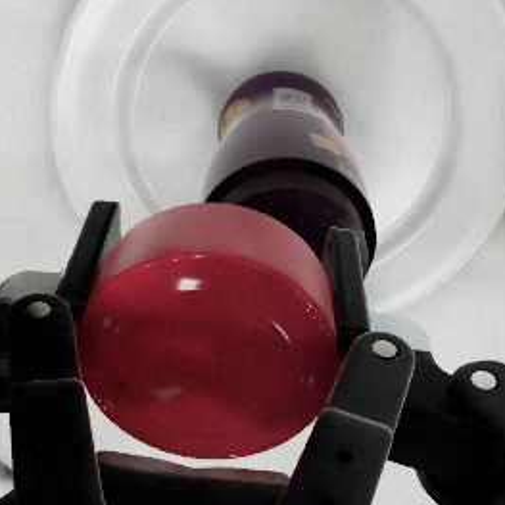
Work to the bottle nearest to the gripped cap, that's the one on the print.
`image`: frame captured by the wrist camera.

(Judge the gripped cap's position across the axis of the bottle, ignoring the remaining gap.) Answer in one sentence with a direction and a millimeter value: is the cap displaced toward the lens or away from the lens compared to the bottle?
It is displaced 6.2 mm toward the lens.
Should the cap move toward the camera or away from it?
away
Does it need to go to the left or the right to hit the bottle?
right
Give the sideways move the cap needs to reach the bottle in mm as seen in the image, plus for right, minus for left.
+16.3 mm
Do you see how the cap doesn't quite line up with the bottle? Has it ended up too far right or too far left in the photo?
It's ended up too far left.
